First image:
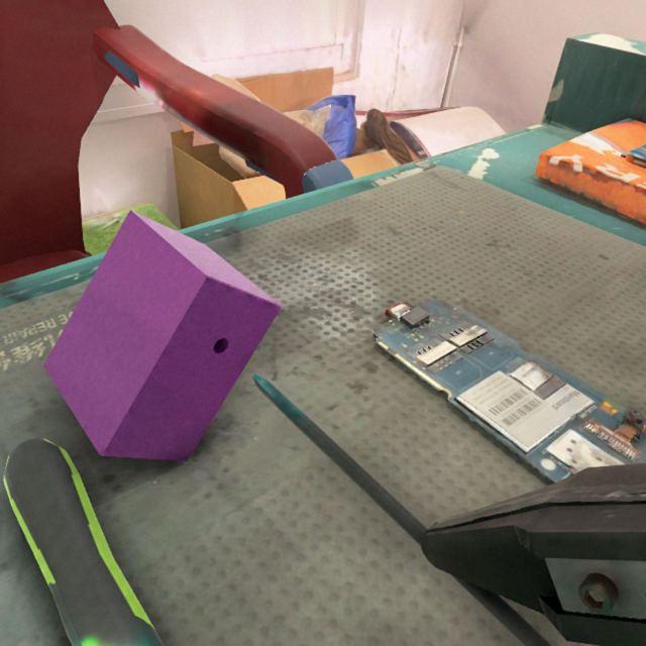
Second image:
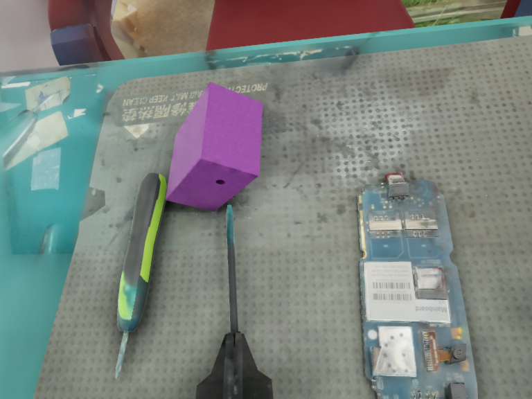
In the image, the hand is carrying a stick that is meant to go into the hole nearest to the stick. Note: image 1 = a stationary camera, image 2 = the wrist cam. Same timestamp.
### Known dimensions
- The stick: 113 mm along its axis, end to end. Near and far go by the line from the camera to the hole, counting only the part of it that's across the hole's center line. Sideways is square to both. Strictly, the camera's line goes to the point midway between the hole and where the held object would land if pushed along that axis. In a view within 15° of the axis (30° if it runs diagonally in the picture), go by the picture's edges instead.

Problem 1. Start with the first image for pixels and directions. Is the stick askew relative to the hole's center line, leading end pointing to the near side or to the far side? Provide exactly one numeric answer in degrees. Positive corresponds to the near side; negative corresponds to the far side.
8.3
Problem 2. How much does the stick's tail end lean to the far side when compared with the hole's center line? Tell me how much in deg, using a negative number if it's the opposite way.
8.3
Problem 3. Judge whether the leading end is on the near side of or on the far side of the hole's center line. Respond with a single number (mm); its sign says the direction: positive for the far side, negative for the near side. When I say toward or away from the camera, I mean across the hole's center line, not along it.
7.2
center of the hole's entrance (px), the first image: [221, 345]
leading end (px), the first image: [254, 376]
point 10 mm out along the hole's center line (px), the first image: [240, 364]
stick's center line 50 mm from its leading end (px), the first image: [386, 501]
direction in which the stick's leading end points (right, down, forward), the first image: [-0.68, -0.55, 0.48]
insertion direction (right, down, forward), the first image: [-0.63, -0.49, 0.60]
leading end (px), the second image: [229, 205]
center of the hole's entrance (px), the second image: [220, 182]
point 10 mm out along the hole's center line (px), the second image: [218, 199]
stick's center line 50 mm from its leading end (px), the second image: [233, 305]
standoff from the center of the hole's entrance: 10.6 mm
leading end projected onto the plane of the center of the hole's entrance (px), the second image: [230, 186]
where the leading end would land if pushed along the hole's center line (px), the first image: [234, 356]
